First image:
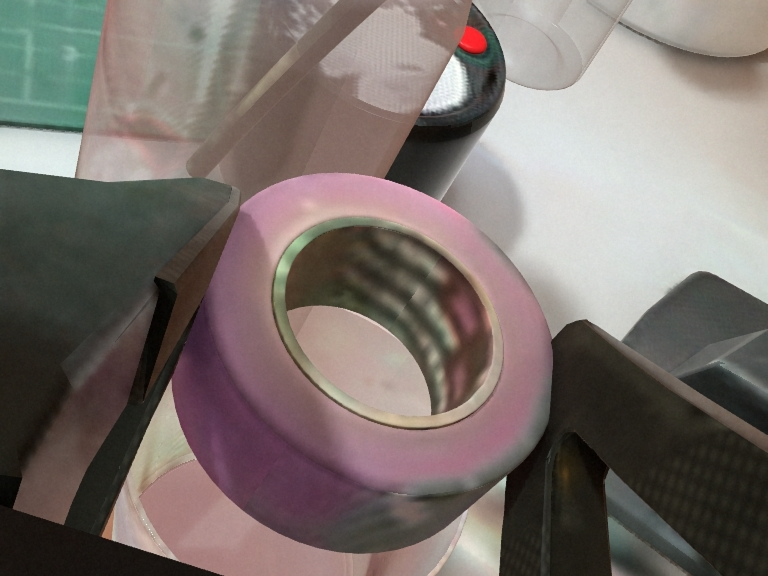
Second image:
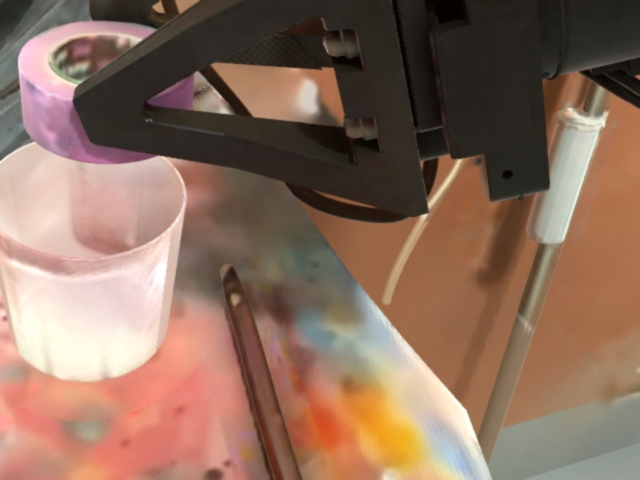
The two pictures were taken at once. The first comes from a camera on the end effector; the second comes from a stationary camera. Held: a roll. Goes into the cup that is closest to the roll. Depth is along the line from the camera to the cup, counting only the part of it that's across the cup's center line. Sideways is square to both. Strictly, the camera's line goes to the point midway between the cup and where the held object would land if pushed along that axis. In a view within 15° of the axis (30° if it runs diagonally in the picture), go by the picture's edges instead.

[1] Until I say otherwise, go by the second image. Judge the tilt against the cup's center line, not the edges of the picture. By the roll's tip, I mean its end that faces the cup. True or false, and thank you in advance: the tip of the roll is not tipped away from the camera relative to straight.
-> True
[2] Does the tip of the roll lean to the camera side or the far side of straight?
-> It leans to the camera side, by 3°.
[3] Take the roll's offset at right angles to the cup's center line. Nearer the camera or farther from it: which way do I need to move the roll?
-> Farther from it.
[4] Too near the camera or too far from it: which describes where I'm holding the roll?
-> Too near the camera.
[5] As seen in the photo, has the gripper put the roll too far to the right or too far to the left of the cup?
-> It has put it too far to the right.
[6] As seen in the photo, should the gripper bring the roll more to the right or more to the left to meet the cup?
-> It should bring it more to the left.
